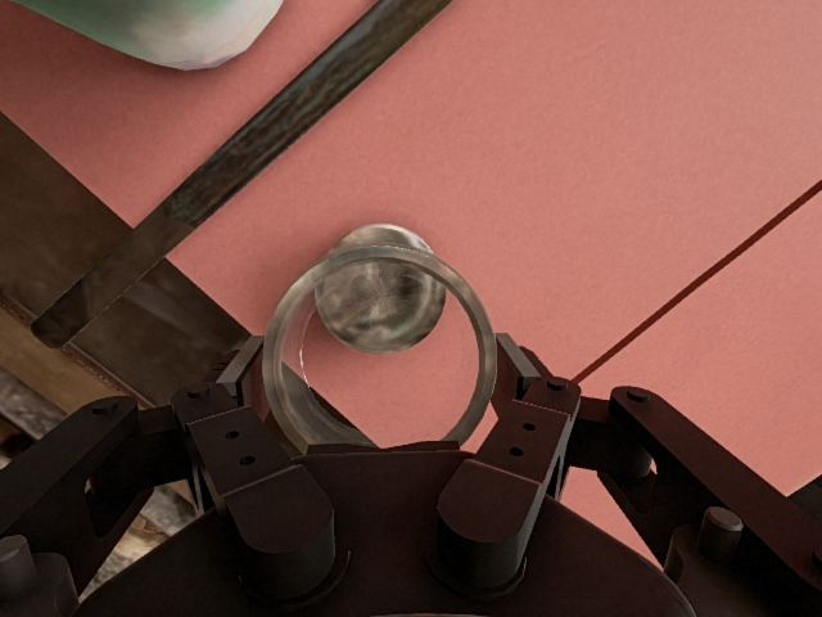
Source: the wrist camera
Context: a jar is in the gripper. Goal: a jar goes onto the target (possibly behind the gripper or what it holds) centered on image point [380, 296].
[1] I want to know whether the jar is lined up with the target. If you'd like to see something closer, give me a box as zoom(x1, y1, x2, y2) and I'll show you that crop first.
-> zoom(180, 190, 560, 570)
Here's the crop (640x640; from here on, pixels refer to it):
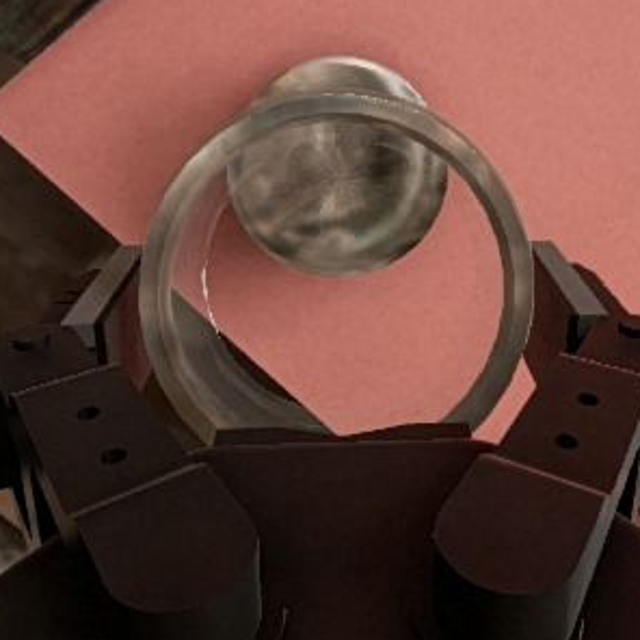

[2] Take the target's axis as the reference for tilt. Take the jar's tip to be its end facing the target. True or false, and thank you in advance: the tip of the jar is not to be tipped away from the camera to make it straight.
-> True

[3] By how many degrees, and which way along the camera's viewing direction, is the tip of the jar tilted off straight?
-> 21.2° away from the camera

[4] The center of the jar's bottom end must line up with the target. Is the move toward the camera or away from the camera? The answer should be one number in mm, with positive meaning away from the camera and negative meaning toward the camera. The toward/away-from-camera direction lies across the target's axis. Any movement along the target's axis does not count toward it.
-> -11.6

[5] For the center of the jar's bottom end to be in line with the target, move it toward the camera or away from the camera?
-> toward

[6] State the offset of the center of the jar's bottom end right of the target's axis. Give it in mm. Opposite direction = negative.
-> 2.3

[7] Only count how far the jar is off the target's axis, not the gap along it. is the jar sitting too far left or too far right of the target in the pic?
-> too far right
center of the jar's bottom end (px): [342, 273]
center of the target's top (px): [337, 179]
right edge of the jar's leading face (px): [482, 278]
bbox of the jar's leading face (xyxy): [199, 133, 481, 417]
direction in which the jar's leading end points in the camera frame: [-0.06, 0.06, 1.00]
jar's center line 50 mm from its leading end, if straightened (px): [339, 381]
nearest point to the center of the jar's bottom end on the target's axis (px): [334, 230]
